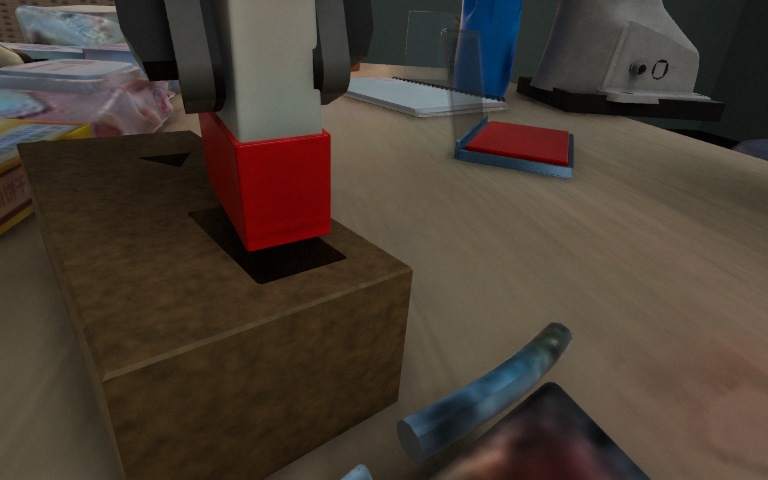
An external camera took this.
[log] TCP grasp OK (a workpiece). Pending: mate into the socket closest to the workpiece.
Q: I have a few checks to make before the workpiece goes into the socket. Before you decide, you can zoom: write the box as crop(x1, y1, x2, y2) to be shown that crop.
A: crop(100, 0, 500, 400)
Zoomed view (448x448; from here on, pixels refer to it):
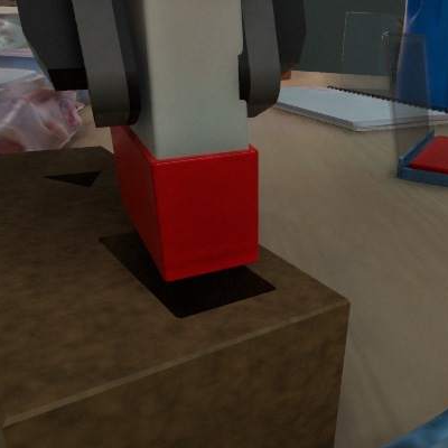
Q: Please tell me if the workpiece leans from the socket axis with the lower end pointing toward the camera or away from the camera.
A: away
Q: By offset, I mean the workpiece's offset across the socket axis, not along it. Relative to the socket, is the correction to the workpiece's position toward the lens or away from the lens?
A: Toward the lens
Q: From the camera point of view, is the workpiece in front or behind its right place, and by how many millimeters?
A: Behind, 6.4 mm
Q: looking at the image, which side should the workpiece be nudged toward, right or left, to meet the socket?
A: left
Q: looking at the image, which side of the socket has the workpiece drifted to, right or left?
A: right
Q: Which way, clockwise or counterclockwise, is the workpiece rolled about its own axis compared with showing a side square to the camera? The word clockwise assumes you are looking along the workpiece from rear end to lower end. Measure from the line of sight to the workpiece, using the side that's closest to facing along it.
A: counterclockwise
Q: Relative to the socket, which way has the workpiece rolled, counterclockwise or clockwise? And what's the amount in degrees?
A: clockwise, 10°
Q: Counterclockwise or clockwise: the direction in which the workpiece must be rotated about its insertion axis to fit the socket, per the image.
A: counterclockwise
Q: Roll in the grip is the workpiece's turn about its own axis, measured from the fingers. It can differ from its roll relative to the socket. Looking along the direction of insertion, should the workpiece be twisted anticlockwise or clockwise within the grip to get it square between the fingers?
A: clockwise
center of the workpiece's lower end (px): (184,228)
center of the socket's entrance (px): (180,261)
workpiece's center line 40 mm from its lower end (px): (165,17)
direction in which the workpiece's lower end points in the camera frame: [-0.06, 0.85, 0.52]
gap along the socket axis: 4.6 mm
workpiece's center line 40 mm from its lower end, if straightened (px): (175,17)
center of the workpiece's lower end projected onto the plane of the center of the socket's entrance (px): (185,249)
